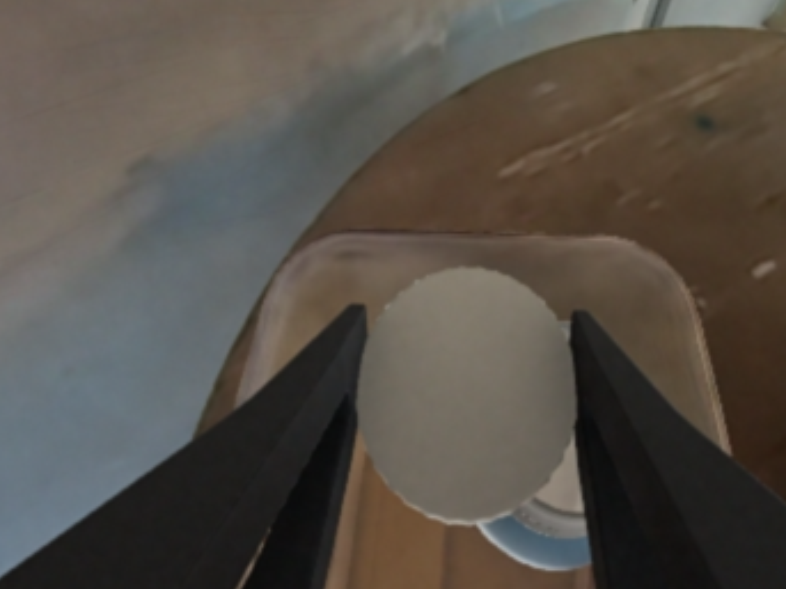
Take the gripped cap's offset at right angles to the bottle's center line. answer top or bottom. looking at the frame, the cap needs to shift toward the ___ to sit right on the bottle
bottom
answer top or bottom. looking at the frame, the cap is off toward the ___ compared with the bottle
top
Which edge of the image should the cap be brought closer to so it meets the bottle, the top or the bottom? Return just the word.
bottom
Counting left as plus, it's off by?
20.7 mm
